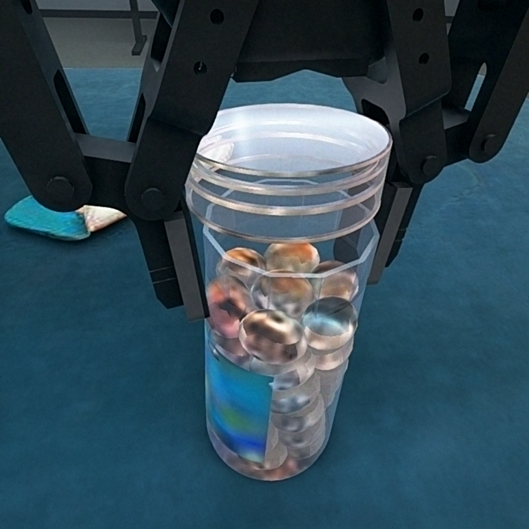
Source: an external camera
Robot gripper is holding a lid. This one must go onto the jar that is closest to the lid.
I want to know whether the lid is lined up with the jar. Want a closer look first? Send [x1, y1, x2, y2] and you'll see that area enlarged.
[110, 60, 440, 390]
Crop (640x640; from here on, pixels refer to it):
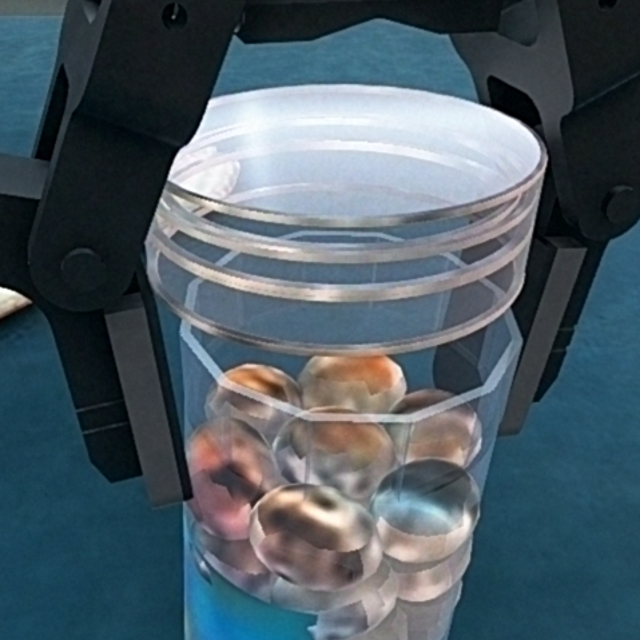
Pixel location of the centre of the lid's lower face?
(334, 257)
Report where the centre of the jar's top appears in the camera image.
(349, 311)
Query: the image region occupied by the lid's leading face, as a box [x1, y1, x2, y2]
[148, 188, 523, 359]
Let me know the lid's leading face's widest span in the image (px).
375 px
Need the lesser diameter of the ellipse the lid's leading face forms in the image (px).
170 px
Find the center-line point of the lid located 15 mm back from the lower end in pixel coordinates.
(336, 158)
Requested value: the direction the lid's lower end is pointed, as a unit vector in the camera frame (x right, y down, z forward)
[0.00, 0.81, 0.59]
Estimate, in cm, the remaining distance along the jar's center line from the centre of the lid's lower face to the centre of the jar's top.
0.39 cm
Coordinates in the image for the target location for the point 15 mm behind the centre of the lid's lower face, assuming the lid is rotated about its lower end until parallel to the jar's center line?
(340, 161)
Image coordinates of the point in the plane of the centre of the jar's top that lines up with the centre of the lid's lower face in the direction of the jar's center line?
(332, 280)
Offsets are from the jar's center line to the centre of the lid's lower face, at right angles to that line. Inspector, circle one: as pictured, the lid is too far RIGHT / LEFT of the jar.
Left
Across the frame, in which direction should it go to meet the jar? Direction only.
right
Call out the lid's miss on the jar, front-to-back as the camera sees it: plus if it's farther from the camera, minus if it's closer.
+8.1 mm
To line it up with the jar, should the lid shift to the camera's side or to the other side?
the camera's side
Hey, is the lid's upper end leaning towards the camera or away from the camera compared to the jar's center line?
Away
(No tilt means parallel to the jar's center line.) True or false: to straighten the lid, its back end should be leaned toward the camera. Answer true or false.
true
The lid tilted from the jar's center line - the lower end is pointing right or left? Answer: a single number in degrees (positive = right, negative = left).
2
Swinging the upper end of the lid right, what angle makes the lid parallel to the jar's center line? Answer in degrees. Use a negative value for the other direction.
2
